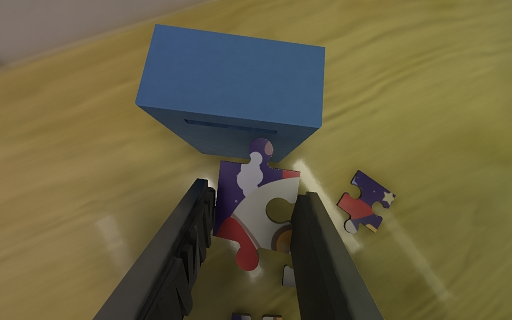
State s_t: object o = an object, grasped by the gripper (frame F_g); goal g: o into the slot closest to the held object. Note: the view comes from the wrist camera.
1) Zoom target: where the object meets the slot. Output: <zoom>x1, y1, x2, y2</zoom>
<zoom>100, 20, 400, 320</zoom>
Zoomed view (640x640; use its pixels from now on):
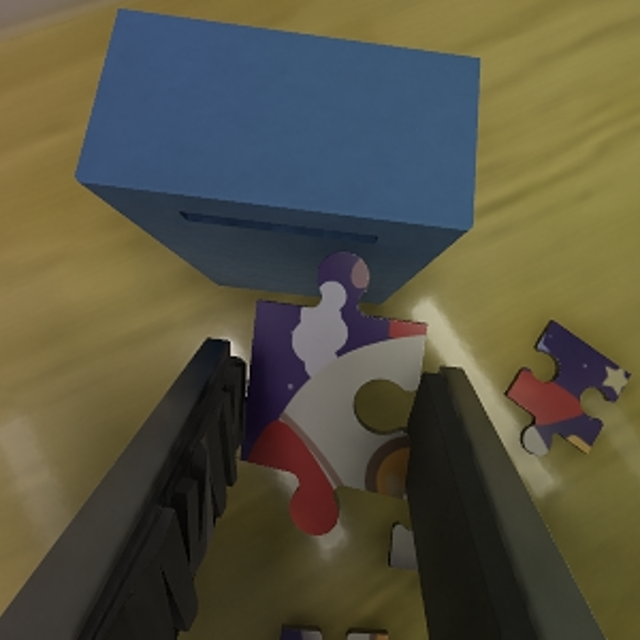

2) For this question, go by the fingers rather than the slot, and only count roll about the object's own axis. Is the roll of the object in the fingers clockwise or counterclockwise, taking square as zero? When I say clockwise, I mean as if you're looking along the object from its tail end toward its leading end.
Counterclockwise

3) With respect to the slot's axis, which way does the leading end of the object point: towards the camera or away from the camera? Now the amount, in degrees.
Towards, 14°

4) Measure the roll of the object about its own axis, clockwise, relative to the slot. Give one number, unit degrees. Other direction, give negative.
-13

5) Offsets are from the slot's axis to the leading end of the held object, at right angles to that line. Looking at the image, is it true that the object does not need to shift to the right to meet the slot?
Yes

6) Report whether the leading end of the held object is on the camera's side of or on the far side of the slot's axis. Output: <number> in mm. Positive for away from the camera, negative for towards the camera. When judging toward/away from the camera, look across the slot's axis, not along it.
3.2

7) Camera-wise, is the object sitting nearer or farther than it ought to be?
farther

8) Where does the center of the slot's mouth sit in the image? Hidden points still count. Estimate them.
(280, 228)

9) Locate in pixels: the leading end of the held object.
(346, 251)

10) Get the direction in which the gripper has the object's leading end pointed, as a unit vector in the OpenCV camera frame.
[0.12, -0.99, -0.07]

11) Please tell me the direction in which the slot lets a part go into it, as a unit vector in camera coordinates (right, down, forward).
[0.11, -0.98, 0.17]

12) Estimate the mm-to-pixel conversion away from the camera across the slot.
2.2

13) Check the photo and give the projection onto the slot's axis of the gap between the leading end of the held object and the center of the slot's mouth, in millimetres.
1.3 mm

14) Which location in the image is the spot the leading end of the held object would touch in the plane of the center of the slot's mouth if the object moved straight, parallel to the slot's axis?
(347, 244)
